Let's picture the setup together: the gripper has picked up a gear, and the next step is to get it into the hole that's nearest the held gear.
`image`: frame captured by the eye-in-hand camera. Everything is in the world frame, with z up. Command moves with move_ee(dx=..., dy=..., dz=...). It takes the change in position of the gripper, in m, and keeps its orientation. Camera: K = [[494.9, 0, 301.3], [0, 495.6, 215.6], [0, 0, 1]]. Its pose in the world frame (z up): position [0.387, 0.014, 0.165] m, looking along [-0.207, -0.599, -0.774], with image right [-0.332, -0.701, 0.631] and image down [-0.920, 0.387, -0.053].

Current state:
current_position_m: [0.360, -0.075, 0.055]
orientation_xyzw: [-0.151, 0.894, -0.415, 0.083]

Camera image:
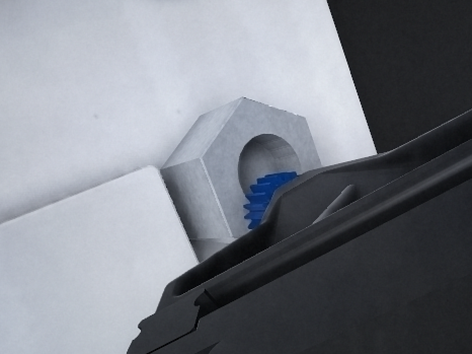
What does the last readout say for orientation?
[-0.151, 0.894, -0.415, 0.083]
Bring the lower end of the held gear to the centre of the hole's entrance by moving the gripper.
move_ee(dx=0.010, dy=-0.006, dz=-0.002)
